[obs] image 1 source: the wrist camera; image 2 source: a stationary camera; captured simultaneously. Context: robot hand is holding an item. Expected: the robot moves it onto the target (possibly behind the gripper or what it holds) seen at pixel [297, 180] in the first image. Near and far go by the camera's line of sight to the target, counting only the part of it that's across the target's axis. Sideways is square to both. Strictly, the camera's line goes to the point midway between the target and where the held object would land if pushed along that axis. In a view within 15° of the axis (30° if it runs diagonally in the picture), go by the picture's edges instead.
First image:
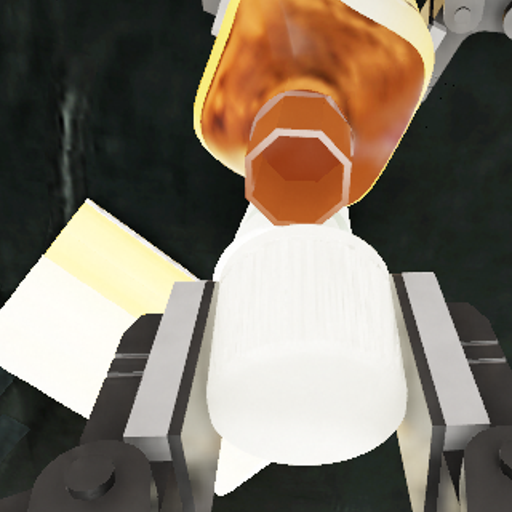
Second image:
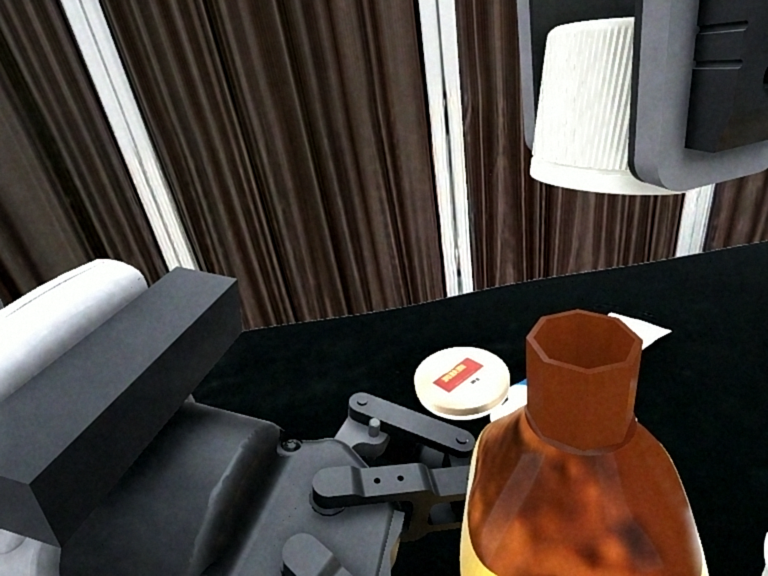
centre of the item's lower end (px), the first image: (304, 292)
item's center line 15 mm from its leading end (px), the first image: (306, 359)
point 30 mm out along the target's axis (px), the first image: (288, 253)
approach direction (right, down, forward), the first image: [0.04, -0.57, 0.82]
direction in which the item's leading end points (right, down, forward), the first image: [-0.02, -0.70, 0.71]
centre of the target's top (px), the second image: (582, 338)
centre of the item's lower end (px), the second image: (609, 178)
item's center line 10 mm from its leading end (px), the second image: (620, 122)
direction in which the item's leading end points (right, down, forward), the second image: [0.00, 0.91, 0.40]
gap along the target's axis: 33.7 mm
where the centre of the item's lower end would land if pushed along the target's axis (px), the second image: (598, 325)
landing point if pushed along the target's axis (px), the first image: (312, 205)
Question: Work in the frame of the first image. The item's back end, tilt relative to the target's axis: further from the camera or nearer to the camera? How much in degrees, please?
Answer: 9.3 deg further
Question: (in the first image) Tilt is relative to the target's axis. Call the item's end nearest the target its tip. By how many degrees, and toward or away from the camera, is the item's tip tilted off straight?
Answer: 9.3 degrees, toward the camera.
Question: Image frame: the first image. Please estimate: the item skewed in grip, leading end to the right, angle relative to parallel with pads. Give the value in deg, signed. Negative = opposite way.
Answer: 0.3
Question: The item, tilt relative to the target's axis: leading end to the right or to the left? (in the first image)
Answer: left
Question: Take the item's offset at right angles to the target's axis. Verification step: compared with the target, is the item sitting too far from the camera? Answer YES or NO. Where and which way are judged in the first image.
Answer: YES
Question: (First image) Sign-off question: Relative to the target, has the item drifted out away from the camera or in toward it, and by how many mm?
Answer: Out away from the camera, 5.1 mm
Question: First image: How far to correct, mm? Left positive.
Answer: 3.5 mm
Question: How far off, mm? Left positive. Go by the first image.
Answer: -3.5 mm
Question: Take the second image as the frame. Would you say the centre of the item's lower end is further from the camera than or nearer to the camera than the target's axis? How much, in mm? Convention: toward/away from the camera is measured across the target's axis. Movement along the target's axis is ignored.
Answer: 5.5 mm further
